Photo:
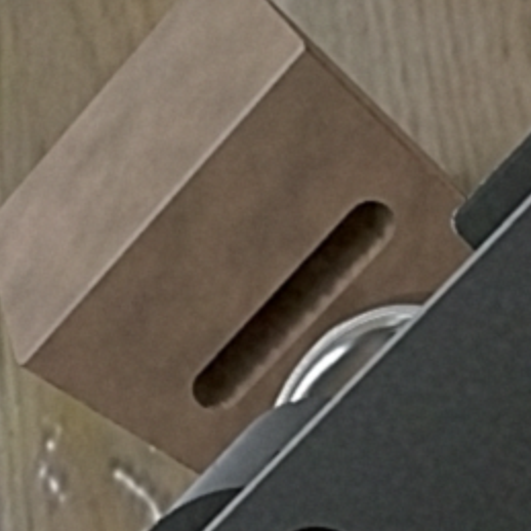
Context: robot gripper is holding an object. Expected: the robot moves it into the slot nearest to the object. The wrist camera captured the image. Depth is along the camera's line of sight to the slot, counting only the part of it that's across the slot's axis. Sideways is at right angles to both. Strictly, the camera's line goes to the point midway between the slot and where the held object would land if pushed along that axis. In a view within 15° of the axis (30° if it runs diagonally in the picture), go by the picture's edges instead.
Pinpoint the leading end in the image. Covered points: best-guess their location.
x=326, y=345
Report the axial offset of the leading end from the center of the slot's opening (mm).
19.3 mm
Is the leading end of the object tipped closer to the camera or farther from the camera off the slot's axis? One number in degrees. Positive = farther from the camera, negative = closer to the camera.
-8
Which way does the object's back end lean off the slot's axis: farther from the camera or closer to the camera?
Farther
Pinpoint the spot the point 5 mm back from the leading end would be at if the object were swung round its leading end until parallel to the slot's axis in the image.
x=337, y=362
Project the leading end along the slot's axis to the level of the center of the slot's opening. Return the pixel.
x=288, y=283
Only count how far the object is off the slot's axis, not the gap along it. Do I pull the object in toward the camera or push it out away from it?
Push it out away from the camera, 4.2 mm.
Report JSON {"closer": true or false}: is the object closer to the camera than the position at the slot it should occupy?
{"closer": true}
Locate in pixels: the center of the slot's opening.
x=292, y=308
